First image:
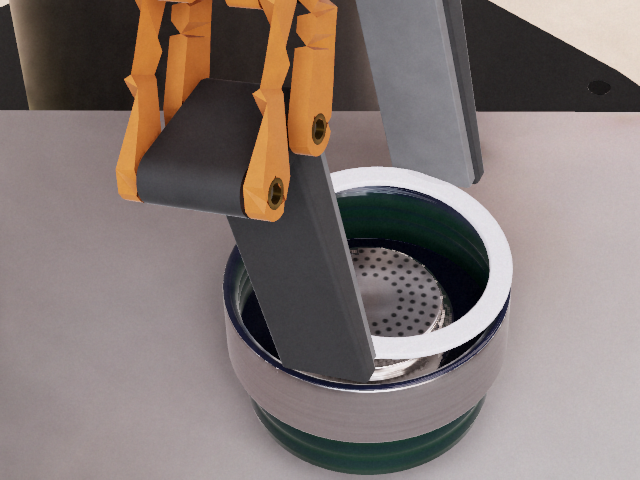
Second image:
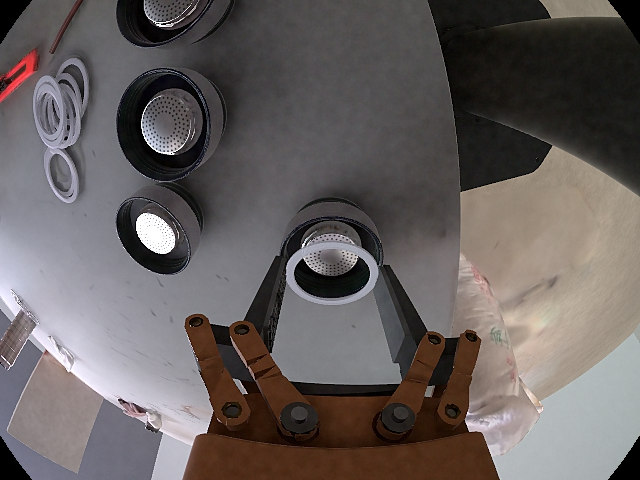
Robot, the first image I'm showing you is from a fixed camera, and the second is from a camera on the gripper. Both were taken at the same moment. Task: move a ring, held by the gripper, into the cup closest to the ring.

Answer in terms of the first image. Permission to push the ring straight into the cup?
Not yet. Tilt the ring's tail end 4.7° left and 2.7° away from the camera, pivoting on its leading end. Move the ring 5 mm left. Then slide it straight in.
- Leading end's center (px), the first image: (386, 261)
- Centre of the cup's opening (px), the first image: (366, 279)
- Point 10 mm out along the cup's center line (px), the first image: (366, 249)
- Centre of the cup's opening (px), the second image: (331, 262)
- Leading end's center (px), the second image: (332, 275)
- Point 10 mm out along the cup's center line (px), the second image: (331, 272)
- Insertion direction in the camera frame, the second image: [0.02, -0.56, 0.83]
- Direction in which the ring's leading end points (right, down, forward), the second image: [0.03, -0.64, 0.77]
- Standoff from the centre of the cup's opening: 7 mm
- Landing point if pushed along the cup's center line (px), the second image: (331, 268)
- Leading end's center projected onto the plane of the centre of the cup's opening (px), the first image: (386, 282)
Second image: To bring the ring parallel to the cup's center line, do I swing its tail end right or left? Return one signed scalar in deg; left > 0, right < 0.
-1.4
